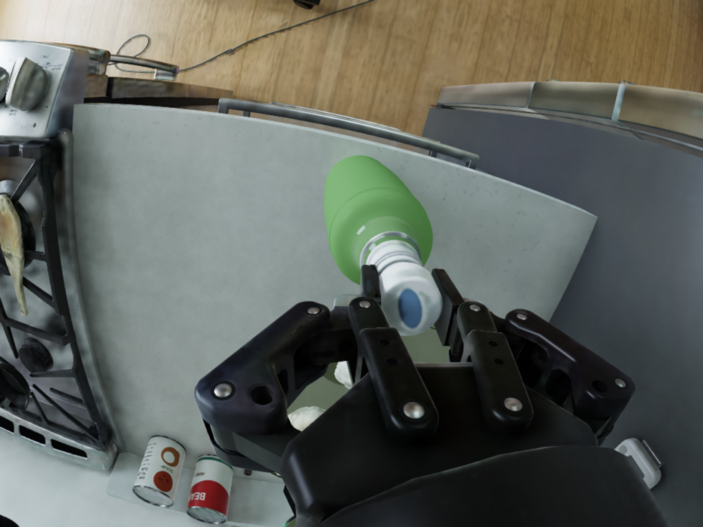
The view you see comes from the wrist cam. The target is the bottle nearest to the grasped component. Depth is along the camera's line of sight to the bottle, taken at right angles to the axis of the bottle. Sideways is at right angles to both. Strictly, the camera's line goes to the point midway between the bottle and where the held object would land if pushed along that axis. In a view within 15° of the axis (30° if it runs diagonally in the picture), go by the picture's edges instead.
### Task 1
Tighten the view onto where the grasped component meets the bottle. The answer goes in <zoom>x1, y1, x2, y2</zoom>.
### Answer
<zoom>360, 230, 460, 330</zoom>
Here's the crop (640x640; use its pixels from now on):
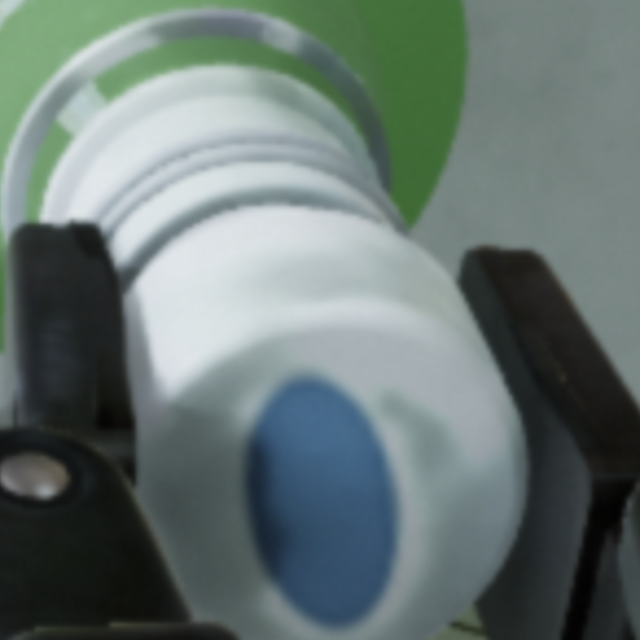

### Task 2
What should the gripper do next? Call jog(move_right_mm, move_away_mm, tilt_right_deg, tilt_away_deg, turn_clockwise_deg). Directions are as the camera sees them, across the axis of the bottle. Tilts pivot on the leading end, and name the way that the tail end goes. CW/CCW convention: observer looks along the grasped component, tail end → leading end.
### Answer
jog(-0.2, -3.1, 3, 5, 0)

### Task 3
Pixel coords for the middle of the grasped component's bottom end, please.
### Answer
[286, 392]

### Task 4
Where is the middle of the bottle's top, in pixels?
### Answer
[260, 338]

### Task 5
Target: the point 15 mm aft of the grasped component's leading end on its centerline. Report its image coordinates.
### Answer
[318, 492]

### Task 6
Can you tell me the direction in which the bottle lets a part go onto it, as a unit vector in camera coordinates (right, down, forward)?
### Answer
[-0.09, -0.43, 0.90]

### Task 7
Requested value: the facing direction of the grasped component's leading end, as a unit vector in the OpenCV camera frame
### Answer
[-0.01, -0.39, 0.92]

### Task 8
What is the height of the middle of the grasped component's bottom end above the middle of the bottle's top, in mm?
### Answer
3.6 mm

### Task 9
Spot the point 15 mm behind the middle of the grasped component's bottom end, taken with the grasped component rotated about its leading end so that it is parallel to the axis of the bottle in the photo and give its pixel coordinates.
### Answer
[335, 501]

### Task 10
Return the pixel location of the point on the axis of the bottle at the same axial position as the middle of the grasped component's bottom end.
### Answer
[270, 361]

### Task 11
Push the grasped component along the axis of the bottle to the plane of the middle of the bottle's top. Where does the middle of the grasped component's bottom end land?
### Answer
[276, 368]
